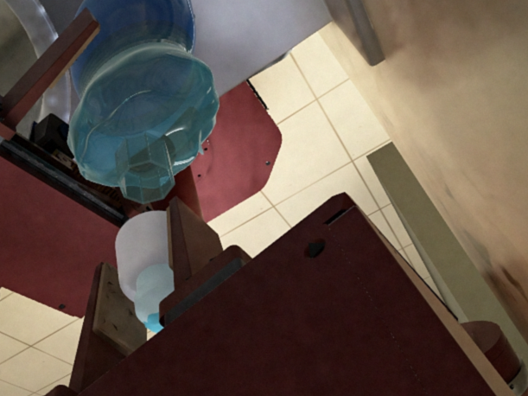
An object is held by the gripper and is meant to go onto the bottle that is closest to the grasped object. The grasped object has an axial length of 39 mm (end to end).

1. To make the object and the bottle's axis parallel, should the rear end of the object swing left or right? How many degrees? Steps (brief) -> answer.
Leading end at [154, 243]
30 mm back along its center line: [165, 296]
If it were straight, that would be at [164, 305]
The difference has a component of 2.1 px right
At about 2.85 px/mm, that's 2.1 / 2.85 = 0.7 mm
Its rear end leans asin(0.7 / 30) = 1° that way, so its leading end points left
Answer: left, 1 degree

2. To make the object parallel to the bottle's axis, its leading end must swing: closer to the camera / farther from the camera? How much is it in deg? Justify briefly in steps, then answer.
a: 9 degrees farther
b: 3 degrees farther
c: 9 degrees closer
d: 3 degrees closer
If it were straight, the object would be seen about 48° from end-on
It's seen about 39° from end-on
Its rear end leans 48 - 39 = 9° closer to the camera, so its leading end points farther from the camera
Answer: c

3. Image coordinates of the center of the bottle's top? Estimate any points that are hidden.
[146, 182]

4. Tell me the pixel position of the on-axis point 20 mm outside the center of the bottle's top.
[151, 214]

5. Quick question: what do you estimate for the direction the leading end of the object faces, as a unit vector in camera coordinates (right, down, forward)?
[-0.17, -0.62, 0.77]

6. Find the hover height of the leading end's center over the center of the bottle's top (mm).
36.8 mm

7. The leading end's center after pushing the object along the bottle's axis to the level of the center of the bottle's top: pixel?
[145, 182]
